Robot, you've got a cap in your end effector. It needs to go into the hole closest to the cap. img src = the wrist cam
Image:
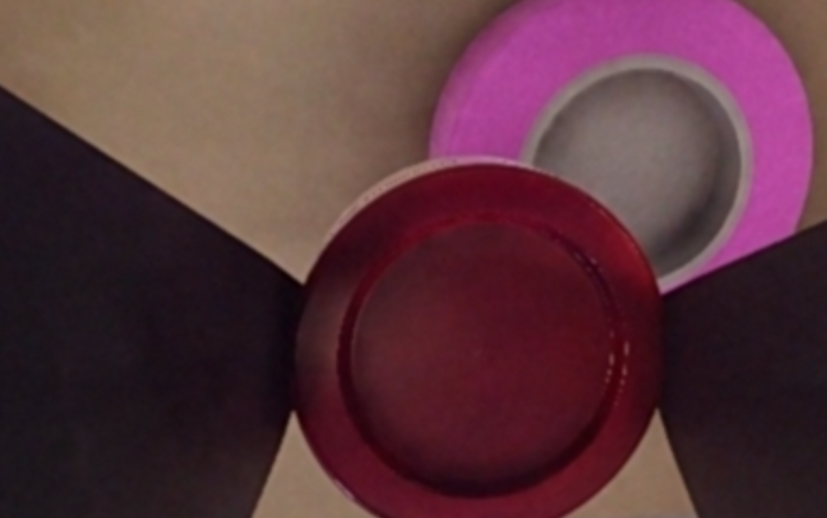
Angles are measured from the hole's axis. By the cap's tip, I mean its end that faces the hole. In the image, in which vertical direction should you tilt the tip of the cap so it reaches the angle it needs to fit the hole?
Up
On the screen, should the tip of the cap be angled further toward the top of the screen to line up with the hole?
Yes
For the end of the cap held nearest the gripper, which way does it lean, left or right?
left
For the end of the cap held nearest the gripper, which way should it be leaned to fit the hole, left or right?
right
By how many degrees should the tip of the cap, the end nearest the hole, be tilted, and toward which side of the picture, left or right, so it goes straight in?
3° to the left
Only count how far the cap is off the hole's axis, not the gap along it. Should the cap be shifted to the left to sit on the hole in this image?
No
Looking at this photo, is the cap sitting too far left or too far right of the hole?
It's sitting too far left.
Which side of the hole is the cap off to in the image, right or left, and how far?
Left, 42.3 mm
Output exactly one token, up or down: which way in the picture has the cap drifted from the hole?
down
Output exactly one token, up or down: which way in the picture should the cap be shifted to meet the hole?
up
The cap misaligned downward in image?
Yes
